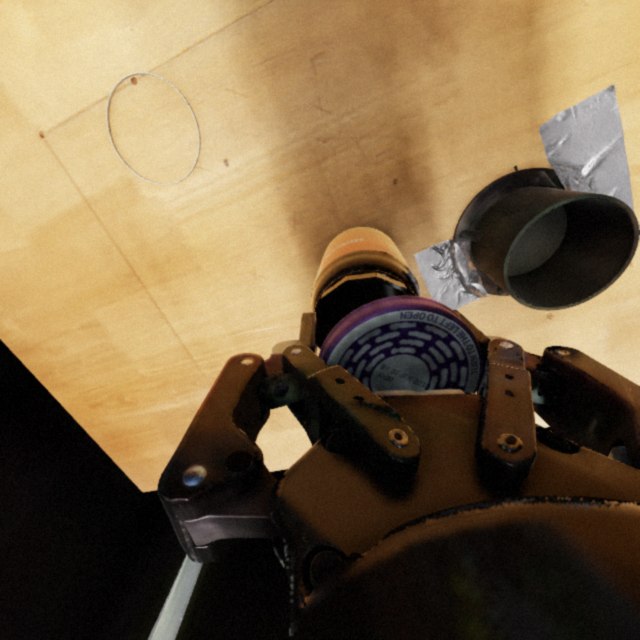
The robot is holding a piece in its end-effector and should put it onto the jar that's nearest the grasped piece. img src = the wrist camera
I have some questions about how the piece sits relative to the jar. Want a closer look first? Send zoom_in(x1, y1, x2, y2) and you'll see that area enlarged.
zoom_in(260, 200, 570, 510)
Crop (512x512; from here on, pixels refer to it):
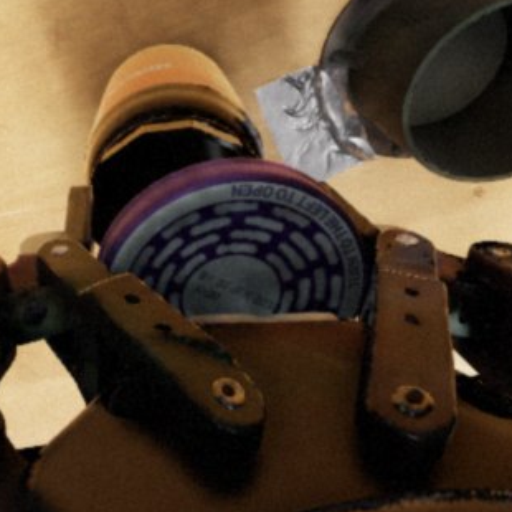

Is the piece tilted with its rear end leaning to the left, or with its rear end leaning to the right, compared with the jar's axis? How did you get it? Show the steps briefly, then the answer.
Leading end at (223, 279)
10 mm back along its center line: (233, 302)
If it were straight, that would be at (228, 304)
The difference has a component of 5.0 px to the right
At about 4.28 px/mm, that's 5.0 / 4.28 = 1.2 mm
Its rear end leans asin(1.2 / 10) = 7° that way, so its leading end points to the left
Answer: right

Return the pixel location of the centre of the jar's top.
(176, 212)

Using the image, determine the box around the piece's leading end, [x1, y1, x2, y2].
[94, 157, 355, 377]

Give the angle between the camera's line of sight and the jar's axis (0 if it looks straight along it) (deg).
28°

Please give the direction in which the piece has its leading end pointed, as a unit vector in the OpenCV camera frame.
[-0.01, -0.41, 0.91]

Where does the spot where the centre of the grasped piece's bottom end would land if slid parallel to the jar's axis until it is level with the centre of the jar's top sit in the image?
(208, 209)
